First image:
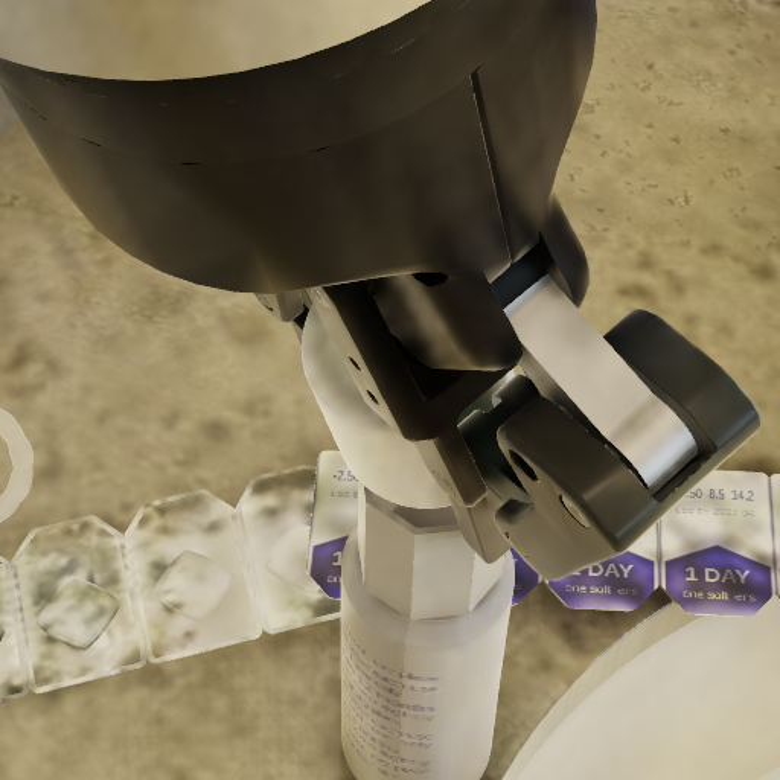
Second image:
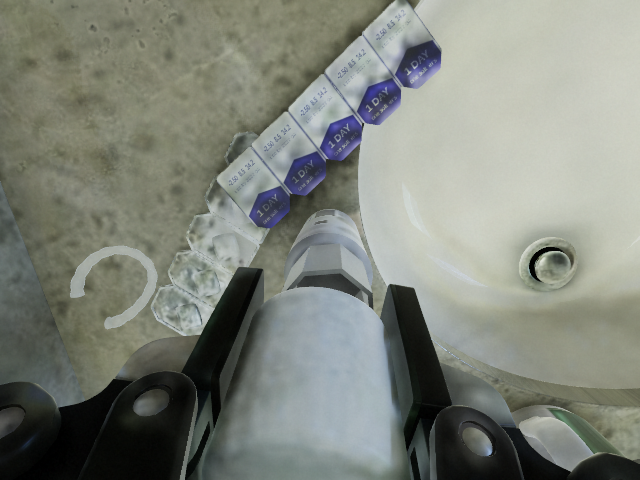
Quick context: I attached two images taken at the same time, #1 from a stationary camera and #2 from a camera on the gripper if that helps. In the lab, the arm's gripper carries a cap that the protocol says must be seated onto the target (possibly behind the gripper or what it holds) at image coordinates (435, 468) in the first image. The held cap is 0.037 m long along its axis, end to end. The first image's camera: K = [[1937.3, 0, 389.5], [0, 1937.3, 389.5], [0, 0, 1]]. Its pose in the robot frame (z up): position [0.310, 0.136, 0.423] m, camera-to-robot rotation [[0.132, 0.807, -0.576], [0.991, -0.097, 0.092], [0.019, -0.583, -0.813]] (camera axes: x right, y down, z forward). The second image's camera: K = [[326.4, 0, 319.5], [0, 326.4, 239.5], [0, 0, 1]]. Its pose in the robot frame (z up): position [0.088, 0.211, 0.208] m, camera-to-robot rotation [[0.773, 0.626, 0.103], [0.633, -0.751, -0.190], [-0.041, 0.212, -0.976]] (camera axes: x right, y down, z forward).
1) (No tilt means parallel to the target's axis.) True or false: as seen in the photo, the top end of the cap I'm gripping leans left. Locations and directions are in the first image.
True
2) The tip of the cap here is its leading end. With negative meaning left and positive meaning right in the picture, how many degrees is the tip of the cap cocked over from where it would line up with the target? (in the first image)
11°
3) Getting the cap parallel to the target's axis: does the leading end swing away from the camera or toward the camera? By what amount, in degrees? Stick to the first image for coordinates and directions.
Toward, 10°
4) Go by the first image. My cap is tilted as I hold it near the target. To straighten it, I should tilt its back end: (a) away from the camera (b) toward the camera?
a
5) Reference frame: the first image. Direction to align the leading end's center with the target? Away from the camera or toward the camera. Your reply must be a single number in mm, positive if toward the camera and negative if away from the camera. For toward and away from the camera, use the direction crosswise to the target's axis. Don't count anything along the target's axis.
1
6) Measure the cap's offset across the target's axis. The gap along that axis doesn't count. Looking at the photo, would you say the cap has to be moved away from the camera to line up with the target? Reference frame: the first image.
No
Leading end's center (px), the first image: [430, 423]
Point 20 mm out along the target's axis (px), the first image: [439, 407]
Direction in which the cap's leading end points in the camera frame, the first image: [0.18, 0.43, 0.88]
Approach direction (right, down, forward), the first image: [-0.02, 0.58, 0.81]
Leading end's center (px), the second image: [318, 338]
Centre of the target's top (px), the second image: [326, 315]
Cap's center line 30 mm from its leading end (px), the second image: [304, 461]
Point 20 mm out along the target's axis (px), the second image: [324, 351]
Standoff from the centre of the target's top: 13 mm
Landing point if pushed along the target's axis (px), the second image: [320, 315]
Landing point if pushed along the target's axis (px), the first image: [428, 464]
